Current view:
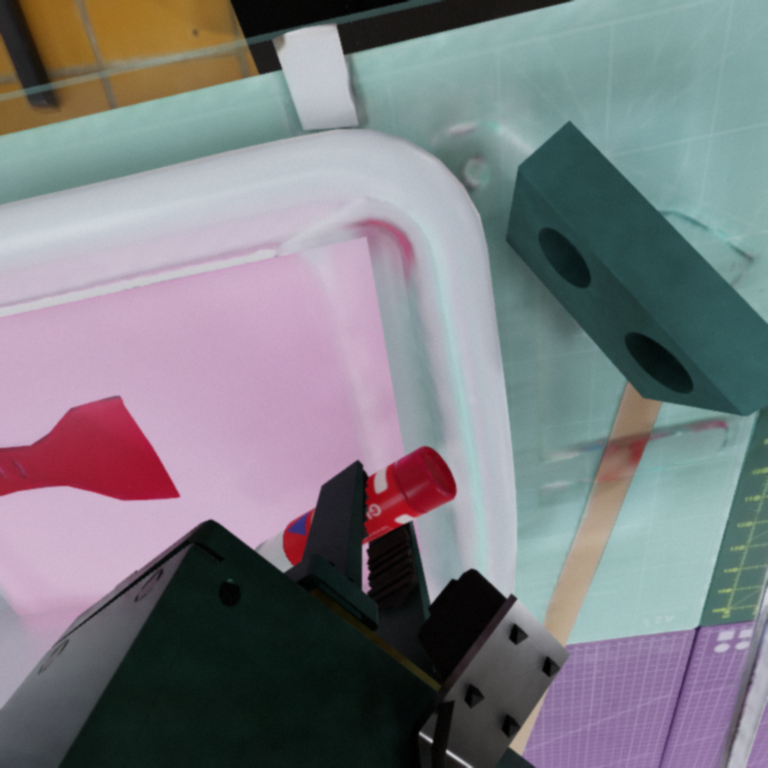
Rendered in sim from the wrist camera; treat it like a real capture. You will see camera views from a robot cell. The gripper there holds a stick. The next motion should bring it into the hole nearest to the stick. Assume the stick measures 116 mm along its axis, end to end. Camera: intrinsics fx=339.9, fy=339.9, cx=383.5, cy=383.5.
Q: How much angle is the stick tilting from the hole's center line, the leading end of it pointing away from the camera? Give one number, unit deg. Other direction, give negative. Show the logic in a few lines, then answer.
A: If it were straight, the stick would be seen about 105° from end-on
It's seen about 110° from end-on
Its tail end leans 110 - 105 = 5° further from the camera, so its leading end points nearer to the camera
Answer: -5

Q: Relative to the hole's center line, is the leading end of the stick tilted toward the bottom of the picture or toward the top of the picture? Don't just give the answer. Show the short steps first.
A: Leading end at [439, 470]
50 mm back along its center line: [360, 519]
If it were straight, that would be at [358, 525]
The difference has a component of 5.0 px toward the top of the picture
At about 2.1 px/mm, that's 5.0 / 2.1 = 2.4 mm
Its tail end leans asin(2.4 / 50) = 3° that way, so its leading end points toward the bottom of the picture
Answer: down

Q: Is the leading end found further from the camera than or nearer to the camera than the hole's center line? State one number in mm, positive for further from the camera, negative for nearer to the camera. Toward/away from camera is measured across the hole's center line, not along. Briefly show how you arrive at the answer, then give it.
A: Leading end at [439, 470], hole at [656, 362]
Gap along the axis ≈ 93.5 mm
Pushed straight in, it lands at [631, 339]
Its miss has a component of 1.0 px further from the camera
Scale that way ≈ 0.96 px/mm
Offset = 1.0 / 0.96 = 1.0 mm
Answer: +1.0
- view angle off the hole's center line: 72°
